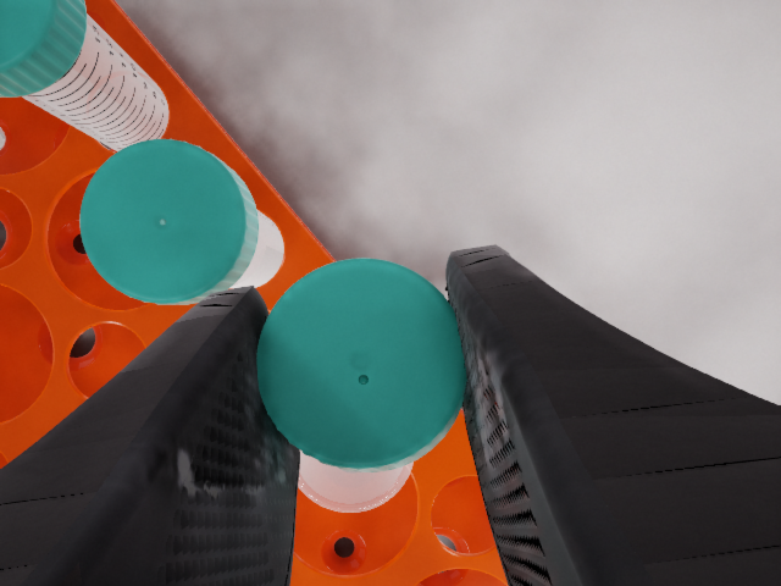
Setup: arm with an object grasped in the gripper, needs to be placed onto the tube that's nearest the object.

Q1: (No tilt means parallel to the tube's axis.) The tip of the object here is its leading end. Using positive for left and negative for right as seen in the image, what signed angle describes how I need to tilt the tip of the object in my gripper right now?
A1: 5°

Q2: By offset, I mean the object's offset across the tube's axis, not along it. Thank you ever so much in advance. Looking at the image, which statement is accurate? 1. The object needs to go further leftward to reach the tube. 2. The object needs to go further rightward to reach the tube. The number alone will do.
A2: 1

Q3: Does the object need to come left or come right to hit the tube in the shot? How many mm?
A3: Left, 2.4 mm

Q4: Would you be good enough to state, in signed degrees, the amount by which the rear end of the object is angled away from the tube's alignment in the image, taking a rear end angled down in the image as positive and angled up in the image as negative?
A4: -14°

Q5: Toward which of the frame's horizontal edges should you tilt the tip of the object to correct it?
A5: Toward the top edge

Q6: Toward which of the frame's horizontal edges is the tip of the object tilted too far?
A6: Toward the bottom edge

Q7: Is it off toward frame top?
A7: Yes

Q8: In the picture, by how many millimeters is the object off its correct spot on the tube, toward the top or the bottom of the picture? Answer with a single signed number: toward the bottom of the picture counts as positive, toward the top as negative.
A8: -11.0 mm

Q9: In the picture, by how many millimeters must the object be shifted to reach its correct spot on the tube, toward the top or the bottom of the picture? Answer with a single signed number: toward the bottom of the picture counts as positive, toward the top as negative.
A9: +11.0 mm
